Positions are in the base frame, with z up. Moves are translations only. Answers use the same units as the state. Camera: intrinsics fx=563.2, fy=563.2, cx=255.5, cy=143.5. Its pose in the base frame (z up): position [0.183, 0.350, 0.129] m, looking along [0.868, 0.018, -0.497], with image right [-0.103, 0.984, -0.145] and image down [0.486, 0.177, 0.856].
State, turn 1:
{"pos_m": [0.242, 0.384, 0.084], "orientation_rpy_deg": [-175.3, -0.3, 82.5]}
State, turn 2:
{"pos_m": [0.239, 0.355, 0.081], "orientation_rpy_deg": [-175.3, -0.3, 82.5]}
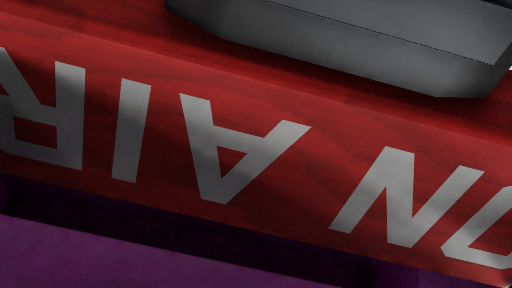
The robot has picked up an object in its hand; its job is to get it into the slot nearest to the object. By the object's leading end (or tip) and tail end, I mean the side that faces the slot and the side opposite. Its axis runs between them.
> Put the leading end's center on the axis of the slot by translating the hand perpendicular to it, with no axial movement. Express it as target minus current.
[-0.001, -0.005, -0.002]
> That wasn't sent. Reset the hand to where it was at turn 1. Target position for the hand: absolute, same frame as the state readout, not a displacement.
[0.242, 0.384, 0.084]
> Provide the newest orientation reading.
[-175.3, -0.3, 82.5]
